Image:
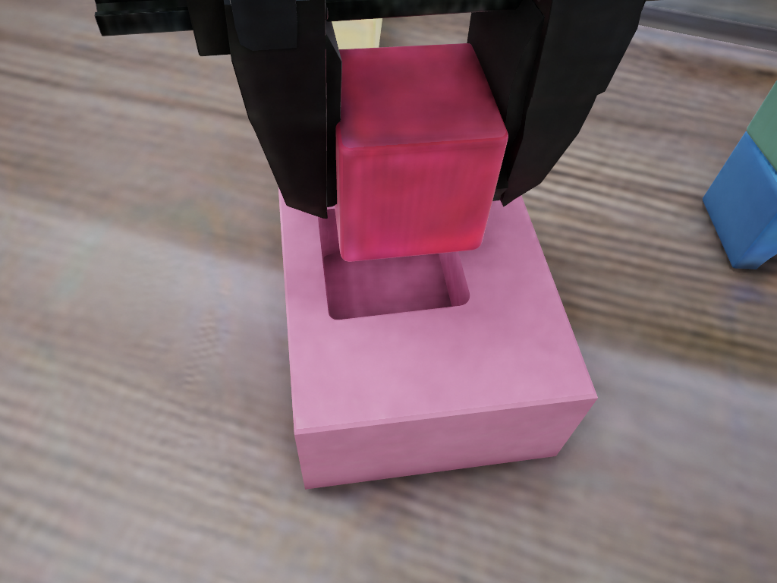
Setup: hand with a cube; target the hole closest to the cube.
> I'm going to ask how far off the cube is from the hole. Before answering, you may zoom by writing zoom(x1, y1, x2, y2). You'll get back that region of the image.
zoom(240, 30, 660, 450)
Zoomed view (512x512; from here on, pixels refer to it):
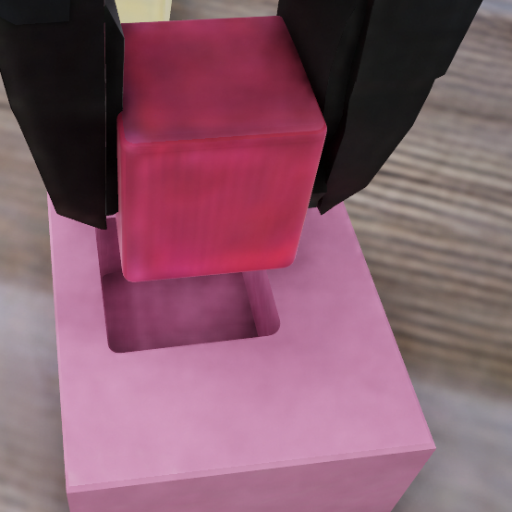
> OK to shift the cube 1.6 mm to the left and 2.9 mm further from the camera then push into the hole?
Not yet. That move goes the wrong way. Shift the cube 1.6 mm to the left and 2.9 mm nearer to the camera. Then push it straight in.
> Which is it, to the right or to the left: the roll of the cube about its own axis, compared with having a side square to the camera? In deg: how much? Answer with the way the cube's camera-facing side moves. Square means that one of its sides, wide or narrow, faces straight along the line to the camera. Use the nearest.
Right, 12°
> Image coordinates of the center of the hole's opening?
(184, 273)
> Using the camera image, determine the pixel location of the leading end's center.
(197, 214)
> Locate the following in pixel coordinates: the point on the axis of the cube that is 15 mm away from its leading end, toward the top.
(203, 148)
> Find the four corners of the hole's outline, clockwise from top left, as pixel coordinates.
(93, 217), (248, 205), (284, 336), (108, 353)
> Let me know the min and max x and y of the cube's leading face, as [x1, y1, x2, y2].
[108, 153, 297, 286]
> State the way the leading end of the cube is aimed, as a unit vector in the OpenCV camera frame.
[-0.04, 0.60, 0.80]
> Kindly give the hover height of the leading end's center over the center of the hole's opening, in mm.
13.6 mm
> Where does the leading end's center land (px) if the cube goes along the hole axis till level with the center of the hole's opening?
(193, 263)
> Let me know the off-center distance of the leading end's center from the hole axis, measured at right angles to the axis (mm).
3.3 mm
